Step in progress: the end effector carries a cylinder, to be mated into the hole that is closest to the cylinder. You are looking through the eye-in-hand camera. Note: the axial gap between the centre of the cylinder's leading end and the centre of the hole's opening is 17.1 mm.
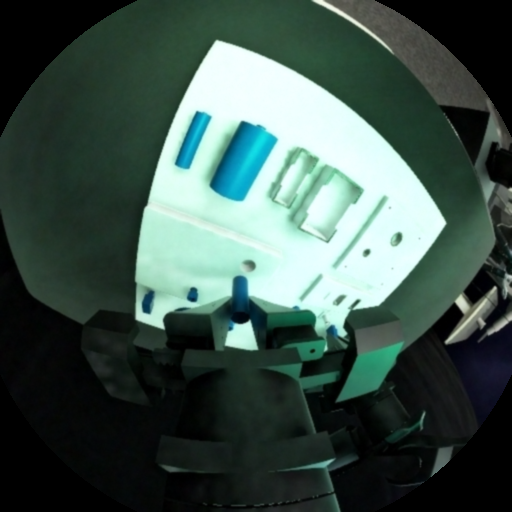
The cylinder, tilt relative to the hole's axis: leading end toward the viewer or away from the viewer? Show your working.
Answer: If it were straight, the cylinder would be seen about 42° from end-on
It's seen about 38° from end-on
Its tail end leans 42 - 38 = 4° toward the viewer, so its leading end points away from the viewer
Final answer: Away

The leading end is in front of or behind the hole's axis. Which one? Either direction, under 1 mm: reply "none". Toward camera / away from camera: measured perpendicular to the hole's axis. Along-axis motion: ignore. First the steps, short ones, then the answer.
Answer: Leading end at (240, 281), hole at (247, 266)
Gap along the axis ≈ 17.1 mm
Pushed straight in, it lands at (240, 270)
Its miss has a component of 4.1 px away from the viewer
Scale that way ≈ 0.73 px/mm
Offset = 4.1 / 0.73 = 5.6 mm
Final answer: Behind
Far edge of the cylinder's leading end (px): (240, 287)
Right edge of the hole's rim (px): (255, 266)
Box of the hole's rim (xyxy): [239, 259, 255, 272]
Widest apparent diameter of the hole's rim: 16 px
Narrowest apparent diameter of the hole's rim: 12 px
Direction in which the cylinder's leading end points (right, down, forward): [-0.06, -0.51, 0.85]
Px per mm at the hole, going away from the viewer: 0.7
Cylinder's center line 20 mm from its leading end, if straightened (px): (240, 295)
